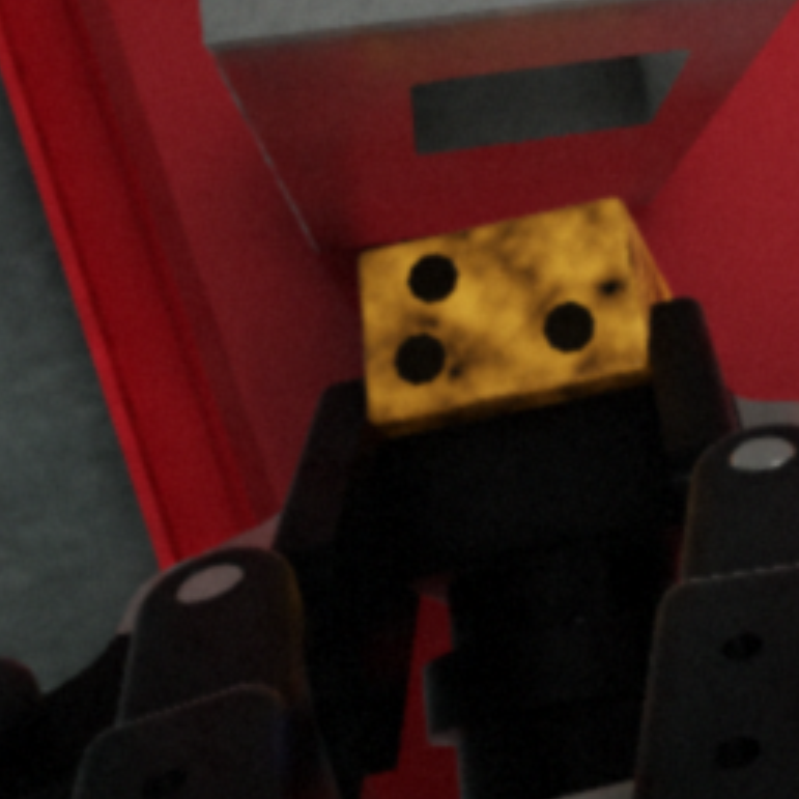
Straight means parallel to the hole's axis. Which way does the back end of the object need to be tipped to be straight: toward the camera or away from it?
The back end needs to be tipped away from the camera.
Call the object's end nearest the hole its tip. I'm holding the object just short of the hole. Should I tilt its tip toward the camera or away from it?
Toward the camera.
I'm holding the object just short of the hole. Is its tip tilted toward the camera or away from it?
Away from the camera.
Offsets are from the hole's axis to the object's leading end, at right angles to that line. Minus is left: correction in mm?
4.6 mm
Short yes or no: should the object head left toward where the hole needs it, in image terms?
No
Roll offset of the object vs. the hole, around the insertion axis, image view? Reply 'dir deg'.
ccw 15
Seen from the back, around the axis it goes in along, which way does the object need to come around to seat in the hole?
Clockwise
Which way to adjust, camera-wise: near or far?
Near.
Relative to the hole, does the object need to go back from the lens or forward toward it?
Forward toward the lens, 4.9 mm.
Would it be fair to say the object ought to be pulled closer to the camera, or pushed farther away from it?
pulled
